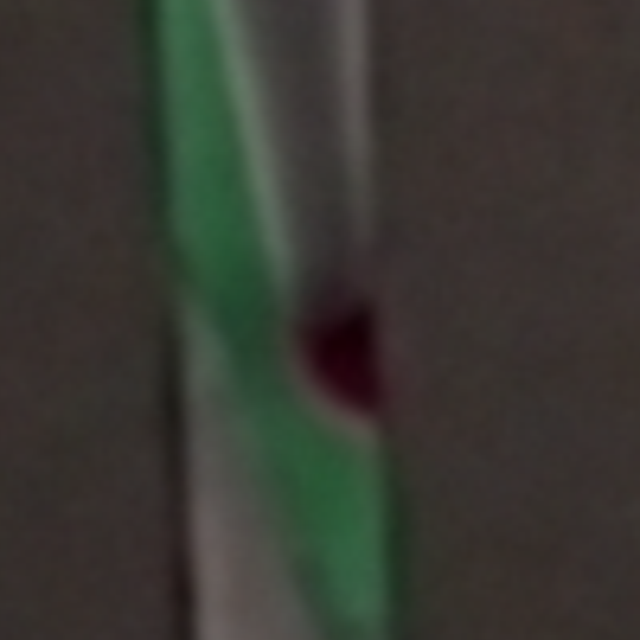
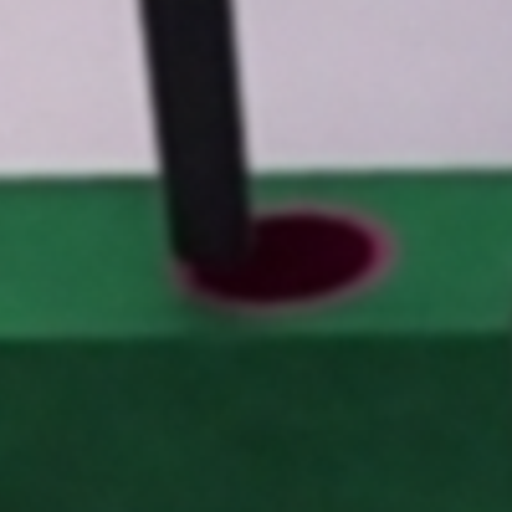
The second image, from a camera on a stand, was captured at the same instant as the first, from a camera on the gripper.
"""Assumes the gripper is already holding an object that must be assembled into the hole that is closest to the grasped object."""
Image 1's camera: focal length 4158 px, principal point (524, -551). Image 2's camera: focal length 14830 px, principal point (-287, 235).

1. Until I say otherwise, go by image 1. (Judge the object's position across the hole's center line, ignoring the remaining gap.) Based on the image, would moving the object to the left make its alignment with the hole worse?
Yes
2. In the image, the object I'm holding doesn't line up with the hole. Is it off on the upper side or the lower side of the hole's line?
upper
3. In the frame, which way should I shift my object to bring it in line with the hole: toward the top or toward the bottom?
bottom
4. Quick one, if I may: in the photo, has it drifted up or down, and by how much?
Up, 2.0 mm
